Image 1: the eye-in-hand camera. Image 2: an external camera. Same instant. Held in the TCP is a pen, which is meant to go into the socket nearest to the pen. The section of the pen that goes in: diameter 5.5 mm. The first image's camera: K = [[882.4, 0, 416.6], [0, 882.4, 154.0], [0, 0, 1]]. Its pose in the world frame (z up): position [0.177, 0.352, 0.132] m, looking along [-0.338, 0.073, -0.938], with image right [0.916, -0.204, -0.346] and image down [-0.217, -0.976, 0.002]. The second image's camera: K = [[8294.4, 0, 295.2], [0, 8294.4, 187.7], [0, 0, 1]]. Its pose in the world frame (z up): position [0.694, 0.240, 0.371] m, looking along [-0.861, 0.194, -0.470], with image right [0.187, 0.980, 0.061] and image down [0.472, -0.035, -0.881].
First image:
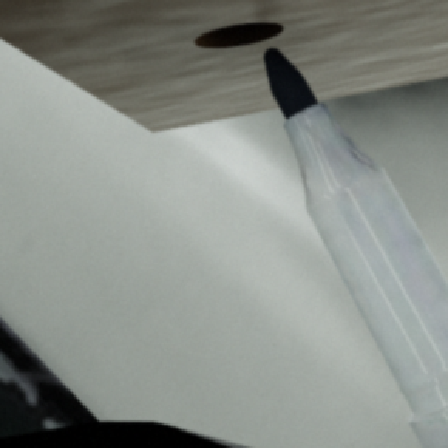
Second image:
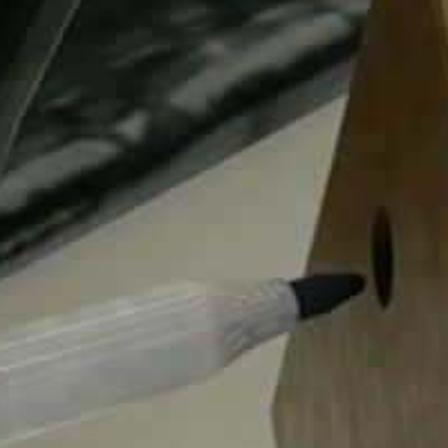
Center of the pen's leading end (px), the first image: (268,49)
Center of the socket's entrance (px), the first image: (239,35)
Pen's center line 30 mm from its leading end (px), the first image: (425,335)
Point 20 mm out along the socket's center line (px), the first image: (280,247)
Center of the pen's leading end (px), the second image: (365,280)
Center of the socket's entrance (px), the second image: (382,256)
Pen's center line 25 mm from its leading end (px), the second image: (77,364)
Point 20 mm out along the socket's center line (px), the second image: (132,266)
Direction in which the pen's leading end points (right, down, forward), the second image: [0.89, -0.26, 0.38]
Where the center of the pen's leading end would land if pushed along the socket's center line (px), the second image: (387,279)
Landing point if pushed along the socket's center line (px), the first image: (264,30)

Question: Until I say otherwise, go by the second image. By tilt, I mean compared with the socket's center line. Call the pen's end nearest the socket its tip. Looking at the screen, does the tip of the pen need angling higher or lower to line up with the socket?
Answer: Lower

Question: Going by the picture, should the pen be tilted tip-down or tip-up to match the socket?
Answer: tip-down

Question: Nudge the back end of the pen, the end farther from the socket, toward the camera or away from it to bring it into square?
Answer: Away from it

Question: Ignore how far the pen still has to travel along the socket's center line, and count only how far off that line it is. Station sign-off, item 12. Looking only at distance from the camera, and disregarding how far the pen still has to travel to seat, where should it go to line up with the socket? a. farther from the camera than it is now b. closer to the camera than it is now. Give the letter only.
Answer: a

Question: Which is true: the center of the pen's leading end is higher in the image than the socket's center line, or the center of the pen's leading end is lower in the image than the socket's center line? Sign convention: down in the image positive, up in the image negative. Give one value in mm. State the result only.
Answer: +1.8

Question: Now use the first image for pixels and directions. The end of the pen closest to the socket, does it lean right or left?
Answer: It leans left.

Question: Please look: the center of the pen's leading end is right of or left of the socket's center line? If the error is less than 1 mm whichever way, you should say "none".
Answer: Right

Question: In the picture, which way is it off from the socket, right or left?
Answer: right
